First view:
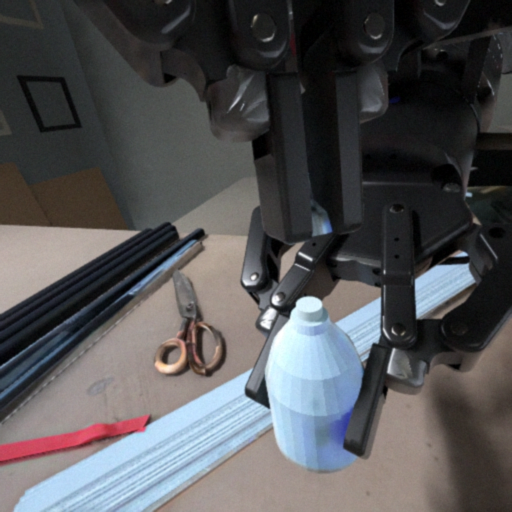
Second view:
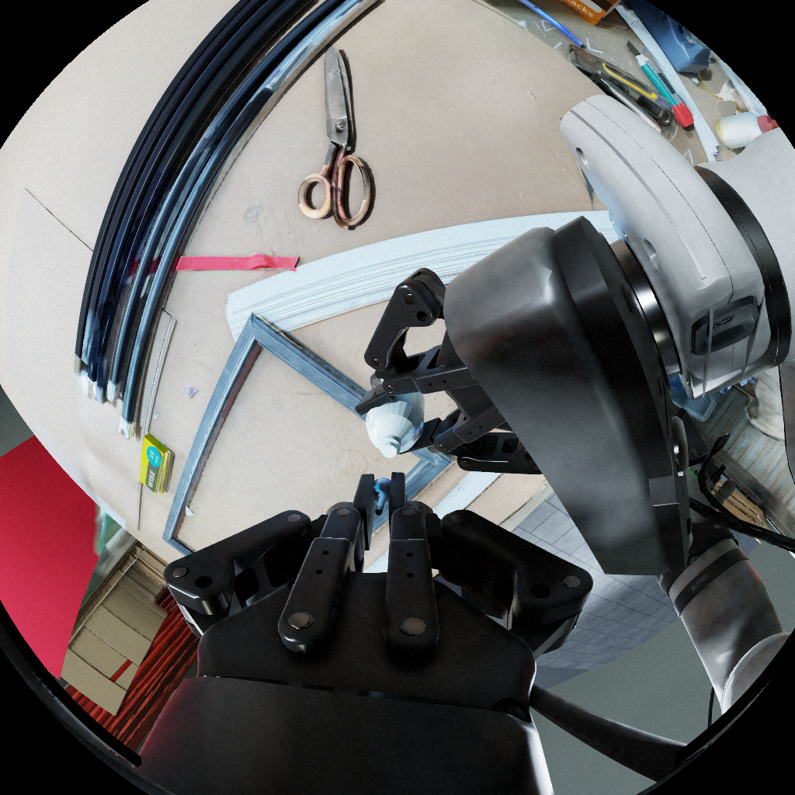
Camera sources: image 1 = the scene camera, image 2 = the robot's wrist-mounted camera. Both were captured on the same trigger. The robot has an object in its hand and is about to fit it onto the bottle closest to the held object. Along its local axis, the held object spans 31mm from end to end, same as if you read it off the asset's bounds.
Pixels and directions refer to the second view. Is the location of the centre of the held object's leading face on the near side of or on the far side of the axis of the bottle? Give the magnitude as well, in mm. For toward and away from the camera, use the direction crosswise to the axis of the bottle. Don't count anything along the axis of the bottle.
6 mm to the far side

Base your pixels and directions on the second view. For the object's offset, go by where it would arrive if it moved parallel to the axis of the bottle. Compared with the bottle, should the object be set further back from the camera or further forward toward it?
Further forward

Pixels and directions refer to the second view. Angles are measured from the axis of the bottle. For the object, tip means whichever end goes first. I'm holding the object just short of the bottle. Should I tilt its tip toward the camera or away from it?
Toward the camera.

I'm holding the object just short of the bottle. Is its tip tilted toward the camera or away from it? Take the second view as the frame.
Away from the camera.
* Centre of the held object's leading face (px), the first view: (310, 235)
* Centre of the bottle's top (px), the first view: (308, 304)
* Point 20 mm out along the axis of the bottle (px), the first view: (306, 252)
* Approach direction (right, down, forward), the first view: [0.12, 0.88, 0.45]
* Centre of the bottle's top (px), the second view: (389, 451)
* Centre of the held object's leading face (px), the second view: (383, 489)
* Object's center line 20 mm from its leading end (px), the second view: (379, 502)
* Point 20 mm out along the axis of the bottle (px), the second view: (386, 471)
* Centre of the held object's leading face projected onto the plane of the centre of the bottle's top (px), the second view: (387, 459)
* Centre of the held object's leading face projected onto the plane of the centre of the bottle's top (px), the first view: (313, 313)

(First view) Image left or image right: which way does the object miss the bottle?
Image right
